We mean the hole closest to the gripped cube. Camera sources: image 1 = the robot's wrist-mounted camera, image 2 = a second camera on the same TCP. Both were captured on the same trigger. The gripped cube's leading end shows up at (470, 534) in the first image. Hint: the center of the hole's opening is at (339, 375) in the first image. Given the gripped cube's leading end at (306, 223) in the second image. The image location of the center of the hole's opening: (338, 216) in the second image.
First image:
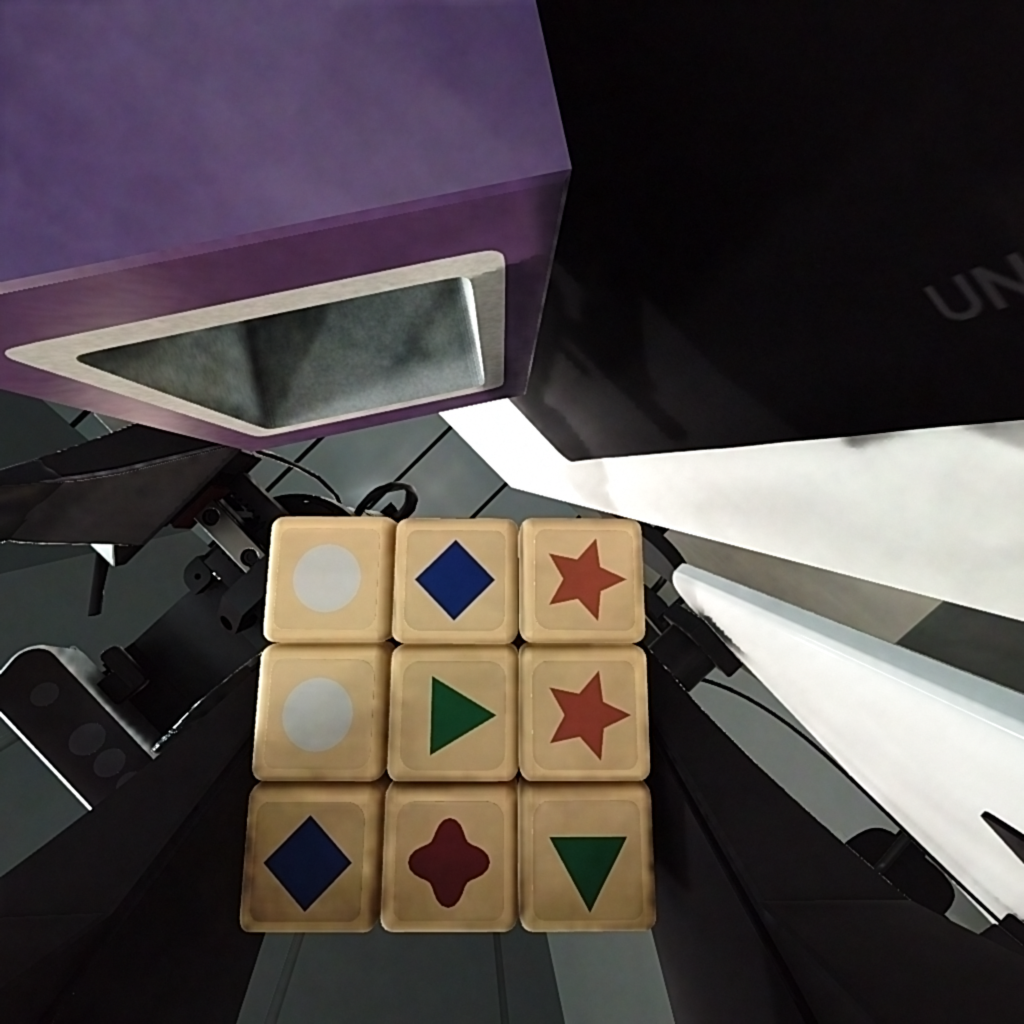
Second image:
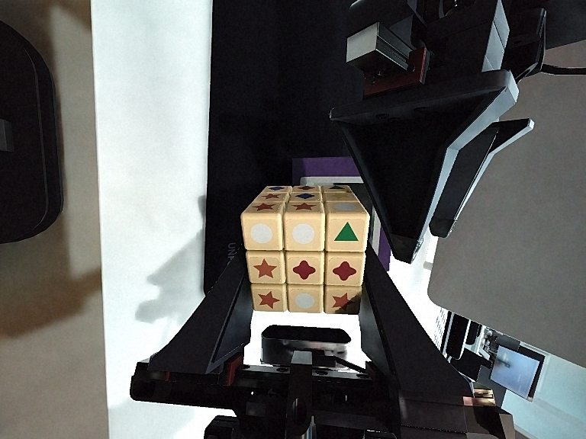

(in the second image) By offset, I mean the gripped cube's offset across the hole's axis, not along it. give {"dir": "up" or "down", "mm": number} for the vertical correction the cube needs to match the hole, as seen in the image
{"dir": "down", "mm": 2}
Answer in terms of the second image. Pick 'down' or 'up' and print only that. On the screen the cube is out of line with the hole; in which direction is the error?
up
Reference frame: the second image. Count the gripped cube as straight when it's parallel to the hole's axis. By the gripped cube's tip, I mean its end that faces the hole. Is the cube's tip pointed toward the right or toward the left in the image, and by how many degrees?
Toward the left, 12°
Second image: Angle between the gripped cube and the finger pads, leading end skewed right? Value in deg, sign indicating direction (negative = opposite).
0
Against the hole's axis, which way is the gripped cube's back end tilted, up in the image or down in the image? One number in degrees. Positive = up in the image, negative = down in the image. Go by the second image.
-9
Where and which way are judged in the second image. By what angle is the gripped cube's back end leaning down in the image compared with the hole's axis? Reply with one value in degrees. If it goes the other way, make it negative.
9
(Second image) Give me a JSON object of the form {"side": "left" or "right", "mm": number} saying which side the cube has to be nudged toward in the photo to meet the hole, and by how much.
{"side": "right", "mm": 19}
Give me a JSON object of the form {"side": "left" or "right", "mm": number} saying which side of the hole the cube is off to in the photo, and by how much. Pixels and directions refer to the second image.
{"side": "left", "mm": 19}
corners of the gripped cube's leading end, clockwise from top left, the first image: (270, 512), (642, 513), (581, 546), (372, 546)
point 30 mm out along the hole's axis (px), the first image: (370, 517)
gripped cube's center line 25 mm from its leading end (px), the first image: (468, 656)
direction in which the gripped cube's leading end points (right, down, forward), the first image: [0.00, -0.99, 0.16]
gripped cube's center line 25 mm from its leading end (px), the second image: (305, 238)
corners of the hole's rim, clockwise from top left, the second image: (305, 182), (377, 183), (371, 252), (305, 245)
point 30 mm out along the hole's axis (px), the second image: (334, 225)
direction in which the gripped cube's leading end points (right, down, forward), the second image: [0.09, -0.38, 0.92]
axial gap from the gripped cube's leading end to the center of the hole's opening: 0.038 m
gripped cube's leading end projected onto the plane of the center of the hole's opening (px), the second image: (316, 213)
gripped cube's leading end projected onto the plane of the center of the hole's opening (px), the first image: (432, 360)
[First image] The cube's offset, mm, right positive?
19 mm
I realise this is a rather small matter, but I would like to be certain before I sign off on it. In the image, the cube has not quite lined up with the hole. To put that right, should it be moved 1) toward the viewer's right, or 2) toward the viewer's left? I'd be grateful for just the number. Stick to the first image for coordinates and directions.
2
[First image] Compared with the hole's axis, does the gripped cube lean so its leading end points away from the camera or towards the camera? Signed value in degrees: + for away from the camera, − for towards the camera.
7
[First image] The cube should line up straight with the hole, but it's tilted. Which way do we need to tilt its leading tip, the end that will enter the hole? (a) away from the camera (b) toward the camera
b
